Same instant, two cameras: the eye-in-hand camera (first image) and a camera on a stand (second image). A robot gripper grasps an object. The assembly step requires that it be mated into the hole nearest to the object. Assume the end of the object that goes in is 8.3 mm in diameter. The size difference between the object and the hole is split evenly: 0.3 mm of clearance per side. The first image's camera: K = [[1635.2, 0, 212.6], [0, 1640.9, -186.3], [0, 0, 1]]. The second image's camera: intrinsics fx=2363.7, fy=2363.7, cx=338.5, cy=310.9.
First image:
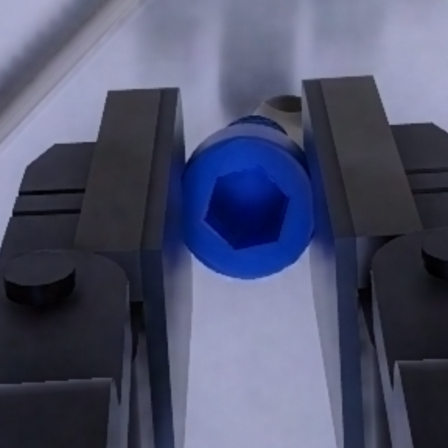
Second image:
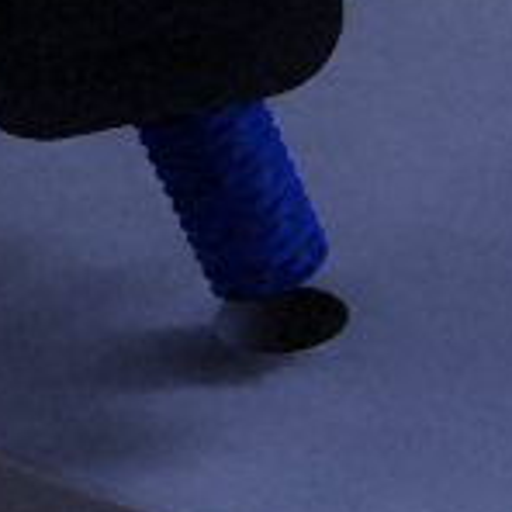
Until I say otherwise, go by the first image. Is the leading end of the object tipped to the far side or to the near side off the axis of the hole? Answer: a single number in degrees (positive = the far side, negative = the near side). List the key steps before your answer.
Leading end at [254, 153]
20 mm back along its center line: [248, 191]
If it were straight, that would be at [245, 255]
The difference has a component of 58.0 px to the near side
At about 9.31 px/mm, that's 58.0 / 9.31 = 6.2 mm
Its back end leans asin(6.2 / 20) = 18° that way, so its leading end points to the far side
Final answer: +18

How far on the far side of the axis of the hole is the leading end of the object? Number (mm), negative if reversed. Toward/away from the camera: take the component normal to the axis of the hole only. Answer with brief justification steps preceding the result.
The first image: leading end at [254, 153], hole at [288, 133]
The second image: leading end at [271, 270], hole at [280, 317]
Let g be the gap along the axis, d the offset away from the first image's camera, and s the offset to the right in the first image
s ≈ -3.6 mm
In the first image it looks 2.3 mm out along the axis: 0.46 g + 0.89 d + 0.02 s = 2.3
In the second image it looks 3.1 mm out along the axis: 0.87 g - 0.01 d + 0.5 s = 3.1
Solving: g = 5.6 mm, d = -0.2 mm
Final answer: -0.2
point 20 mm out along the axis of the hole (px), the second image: [259, 44]
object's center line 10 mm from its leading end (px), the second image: [212, 142]
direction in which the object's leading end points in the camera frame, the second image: [0.36, 0.80, 0.48]
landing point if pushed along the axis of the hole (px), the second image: [277, 344]
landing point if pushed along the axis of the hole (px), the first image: [256, 129]
